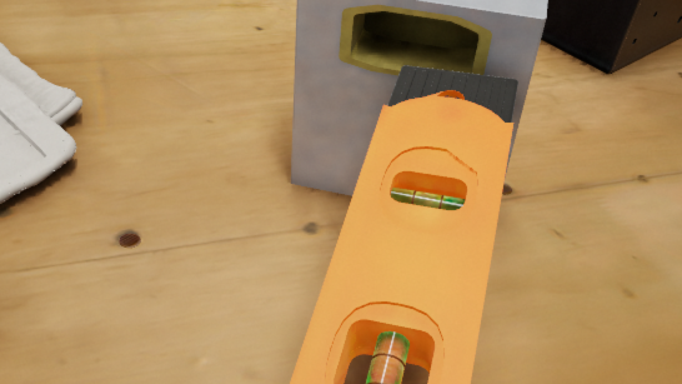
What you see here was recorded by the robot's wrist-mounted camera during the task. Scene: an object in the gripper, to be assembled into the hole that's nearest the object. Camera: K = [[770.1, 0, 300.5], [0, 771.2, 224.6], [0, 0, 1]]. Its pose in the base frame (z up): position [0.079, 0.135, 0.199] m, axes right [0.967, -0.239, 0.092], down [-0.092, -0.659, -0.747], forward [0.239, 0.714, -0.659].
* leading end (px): [458, 80]
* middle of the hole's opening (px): [412, 44]
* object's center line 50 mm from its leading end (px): [433, 181]
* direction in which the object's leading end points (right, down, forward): [0.28, -0.73, 0.62]
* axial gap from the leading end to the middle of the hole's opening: 0.59 cm
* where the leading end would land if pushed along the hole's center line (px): [460, 72]
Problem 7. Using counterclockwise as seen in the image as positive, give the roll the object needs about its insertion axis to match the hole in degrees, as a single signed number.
-3
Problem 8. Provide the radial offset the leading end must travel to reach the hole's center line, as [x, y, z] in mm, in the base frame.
[-15.9, 9.0, 6.2]
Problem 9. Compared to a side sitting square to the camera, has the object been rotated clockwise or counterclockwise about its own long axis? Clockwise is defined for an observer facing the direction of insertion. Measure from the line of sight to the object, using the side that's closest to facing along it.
counterclockwise
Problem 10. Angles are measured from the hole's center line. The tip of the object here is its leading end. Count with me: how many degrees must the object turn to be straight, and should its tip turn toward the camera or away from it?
9 degrees, away from the camera.
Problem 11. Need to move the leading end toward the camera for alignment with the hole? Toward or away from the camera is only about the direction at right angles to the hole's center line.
yes
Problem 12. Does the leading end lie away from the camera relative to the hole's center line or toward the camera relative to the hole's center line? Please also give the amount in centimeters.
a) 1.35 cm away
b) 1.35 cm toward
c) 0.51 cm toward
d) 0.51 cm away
d
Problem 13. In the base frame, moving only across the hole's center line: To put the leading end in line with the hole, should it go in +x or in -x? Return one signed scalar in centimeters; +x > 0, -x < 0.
-1.59
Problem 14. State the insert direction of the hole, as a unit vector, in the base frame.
[0.49, 0.87, 0.00]
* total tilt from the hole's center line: 9°
